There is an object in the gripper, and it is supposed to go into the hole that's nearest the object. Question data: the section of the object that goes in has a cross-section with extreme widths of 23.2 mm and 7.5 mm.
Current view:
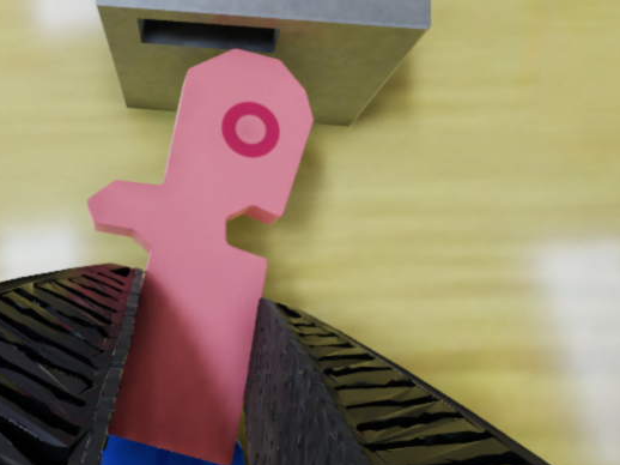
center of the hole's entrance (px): (207, 36)
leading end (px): (254, 62)
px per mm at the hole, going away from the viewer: 2.5
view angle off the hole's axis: 63°
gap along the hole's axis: 4 mm
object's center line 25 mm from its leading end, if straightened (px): (245, 196)
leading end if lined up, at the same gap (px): (205, 58)
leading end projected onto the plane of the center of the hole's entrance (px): (256, 40)

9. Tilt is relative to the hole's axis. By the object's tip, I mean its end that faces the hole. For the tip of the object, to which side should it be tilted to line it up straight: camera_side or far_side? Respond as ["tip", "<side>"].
["tip", "camera_side"]

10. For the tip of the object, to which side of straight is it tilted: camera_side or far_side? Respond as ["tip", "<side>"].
["tip", "far_side"]

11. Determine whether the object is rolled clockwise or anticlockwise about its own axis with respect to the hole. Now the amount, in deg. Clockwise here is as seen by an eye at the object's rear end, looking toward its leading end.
8° clockwise

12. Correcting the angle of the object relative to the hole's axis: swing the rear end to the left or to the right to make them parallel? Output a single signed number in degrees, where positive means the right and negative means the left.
9

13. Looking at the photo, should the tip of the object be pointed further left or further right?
It should be pointed further left.
